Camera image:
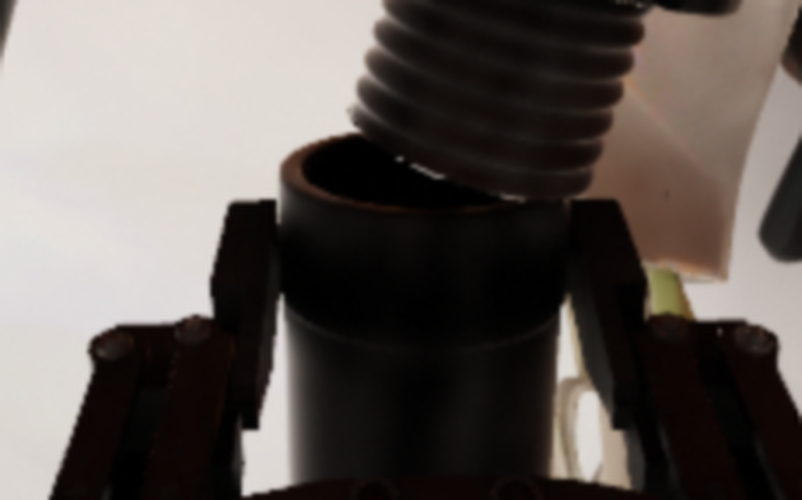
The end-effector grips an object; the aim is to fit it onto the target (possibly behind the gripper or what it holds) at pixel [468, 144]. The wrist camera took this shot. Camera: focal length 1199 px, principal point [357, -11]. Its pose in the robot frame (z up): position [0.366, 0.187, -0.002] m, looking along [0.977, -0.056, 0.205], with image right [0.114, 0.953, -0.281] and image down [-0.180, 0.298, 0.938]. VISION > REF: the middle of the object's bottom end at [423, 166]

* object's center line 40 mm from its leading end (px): [419, 415]
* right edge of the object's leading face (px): [571, 174]
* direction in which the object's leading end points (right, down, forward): [0.01, -0.99, -0.16]
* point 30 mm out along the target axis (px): [406, 331]
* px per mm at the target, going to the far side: 2.1
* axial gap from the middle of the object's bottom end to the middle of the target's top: 7.6 mm
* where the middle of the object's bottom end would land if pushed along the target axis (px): [438, 119]
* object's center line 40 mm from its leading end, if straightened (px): [348, 399]

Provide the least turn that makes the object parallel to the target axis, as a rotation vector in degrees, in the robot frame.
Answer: [16, 1, 0]

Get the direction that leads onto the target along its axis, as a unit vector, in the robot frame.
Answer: [0.00, 0.00, -1.00]

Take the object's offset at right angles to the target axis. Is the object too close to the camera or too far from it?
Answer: Too far

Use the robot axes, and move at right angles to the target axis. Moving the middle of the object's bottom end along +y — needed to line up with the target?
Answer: yes

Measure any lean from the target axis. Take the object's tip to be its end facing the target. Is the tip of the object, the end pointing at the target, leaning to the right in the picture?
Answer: No

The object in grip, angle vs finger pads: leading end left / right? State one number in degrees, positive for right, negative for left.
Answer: 0
